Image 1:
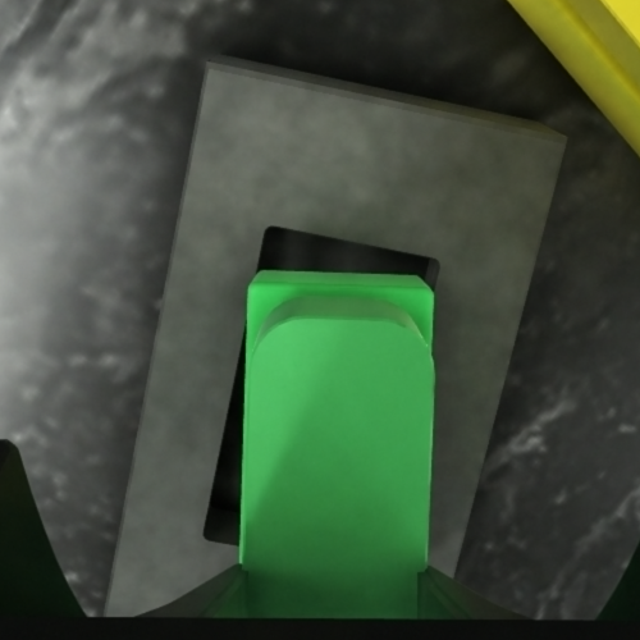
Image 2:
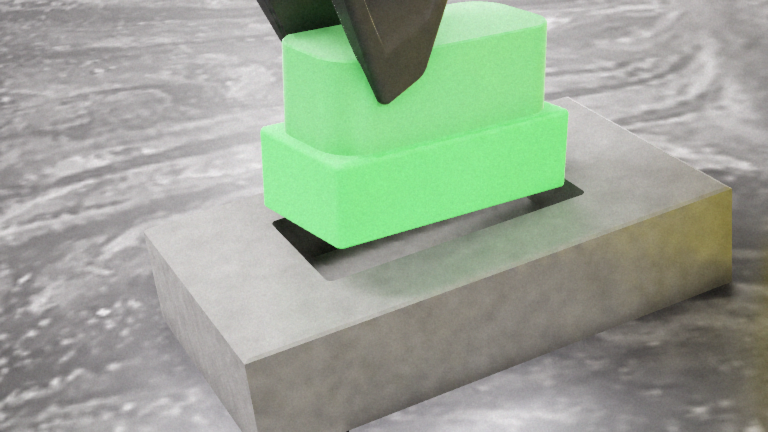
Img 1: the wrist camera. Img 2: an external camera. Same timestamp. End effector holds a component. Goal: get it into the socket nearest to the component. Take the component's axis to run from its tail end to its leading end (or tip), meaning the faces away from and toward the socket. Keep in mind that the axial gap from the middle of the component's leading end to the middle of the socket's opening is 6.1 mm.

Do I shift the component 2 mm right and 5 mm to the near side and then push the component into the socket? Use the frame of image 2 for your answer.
No. That move goes the wrong way. Swing the component's tail end 6° left and 6° to the near side, pivoting on its leading end. Turn it 10° clockwise, as seen from its tail end. Move the component 2 mm right and 5 mm to the far side. Then guide it straight in.

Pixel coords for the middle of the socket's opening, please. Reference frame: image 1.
[318, 403]

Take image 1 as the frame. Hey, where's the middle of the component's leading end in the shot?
[333, 438]

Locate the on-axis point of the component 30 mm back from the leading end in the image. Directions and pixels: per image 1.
[335, 494]

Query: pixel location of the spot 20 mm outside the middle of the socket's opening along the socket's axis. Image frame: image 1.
[319, 449]

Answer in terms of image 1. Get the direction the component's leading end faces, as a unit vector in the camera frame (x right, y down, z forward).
[-0.02, -0.05, 1.00]

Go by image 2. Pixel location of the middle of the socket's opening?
[427, 207]

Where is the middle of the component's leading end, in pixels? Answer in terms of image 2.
[416, 194]

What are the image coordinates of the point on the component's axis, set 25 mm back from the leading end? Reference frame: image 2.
[417, 89]

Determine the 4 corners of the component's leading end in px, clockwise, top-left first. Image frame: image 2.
[261, 204], [480, 148], [566, 185], [339, 250]

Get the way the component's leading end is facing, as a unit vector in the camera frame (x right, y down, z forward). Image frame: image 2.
[0.00, 0.93, 0.38]

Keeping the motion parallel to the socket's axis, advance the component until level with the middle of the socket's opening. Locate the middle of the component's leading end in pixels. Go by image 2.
[419, 218]

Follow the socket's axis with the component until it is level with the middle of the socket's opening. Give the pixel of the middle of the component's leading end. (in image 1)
[332, 424]

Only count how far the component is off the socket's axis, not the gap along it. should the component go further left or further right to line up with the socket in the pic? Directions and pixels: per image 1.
further left

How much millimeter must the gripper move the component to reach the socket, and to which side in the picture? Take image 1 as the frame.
3 mm to the left

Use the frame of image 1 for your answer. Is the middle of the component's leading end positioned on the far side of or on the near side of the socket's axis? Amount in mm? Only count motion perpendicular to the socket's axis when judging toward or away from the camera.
Far side, 5 mm
